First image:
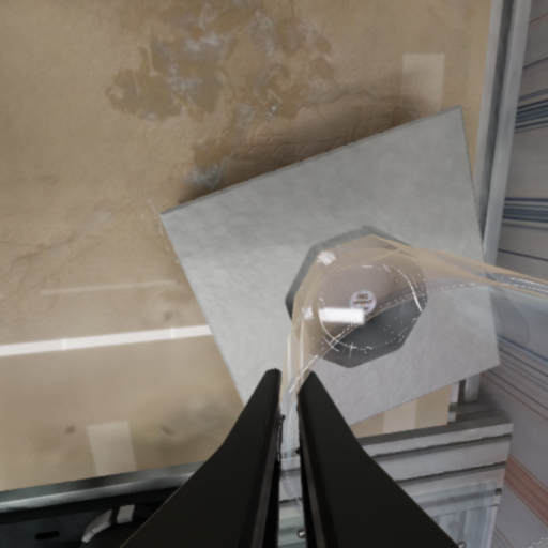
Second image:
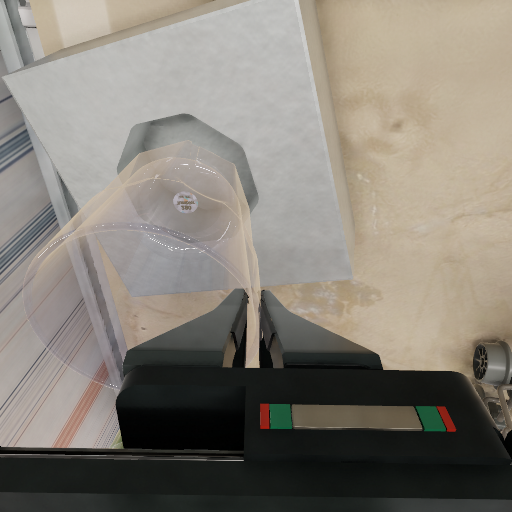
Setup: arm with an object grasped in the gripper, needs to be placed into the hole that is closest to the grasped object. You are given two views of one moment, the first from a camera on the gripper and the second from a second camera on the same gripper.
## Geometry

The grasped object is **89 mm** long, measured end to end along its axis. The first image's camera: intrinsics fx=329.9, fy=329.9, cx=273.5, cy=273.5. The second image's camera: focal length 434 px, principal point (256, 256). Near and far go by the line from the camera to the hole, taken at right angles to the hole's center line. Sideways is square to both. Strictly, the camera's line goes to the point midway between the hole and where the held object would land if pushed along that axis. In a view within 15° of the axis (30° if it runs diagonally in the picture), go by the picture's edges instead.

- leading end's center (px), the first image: (361, 299)
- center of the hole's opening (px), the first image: (358, 300)
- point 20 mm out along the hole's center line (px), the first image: (376, 315)
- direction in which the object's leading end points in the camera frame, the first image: [0.01, -0.30, 0.95]
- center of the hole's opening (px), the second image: (186, 185)
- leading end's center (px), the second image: (186, 199)
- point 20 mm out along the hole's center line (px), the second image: (173, 205)
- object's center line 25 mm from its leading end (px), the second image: (177, 225)
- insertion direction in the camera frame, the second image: [0.20, -0.61, 0.76]
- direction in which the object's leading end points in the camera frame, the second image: [0.04, -0.59, 0.80]
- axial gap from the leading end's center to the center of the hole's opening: 8.2 mm
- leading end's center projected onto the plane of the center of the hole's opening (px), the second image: (191, 191)
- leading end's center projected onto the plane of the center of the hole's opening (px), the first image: (354, 294)
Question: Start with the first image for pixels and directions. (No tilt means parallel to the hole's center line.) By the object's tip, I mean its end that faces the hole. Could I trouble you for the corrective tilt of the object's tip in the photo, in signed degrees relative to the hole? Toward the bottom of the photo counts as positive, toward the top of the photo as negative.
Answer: +3°
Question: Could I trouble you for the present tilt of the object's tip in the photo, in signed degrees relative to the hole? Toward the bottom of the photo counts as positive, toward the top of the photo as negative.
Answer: -3°
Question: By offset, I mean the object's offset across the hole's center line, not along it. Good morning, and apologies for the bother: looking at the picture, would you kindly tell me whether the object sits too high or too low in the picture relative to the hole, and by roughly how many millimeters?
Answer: Too high, by 3.4 mm
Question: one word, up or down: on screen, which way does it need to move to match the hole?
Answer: down
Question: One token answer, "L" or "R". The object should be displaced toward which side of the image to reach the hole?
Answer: R
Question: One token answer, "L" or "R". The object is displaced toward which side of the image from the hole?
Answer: L
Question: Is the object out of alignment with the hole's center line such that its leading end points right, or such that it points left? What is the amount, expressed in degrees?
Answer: right, 9°
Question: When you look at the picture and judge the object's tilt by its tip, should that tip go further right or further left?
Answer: The tip should go further left.
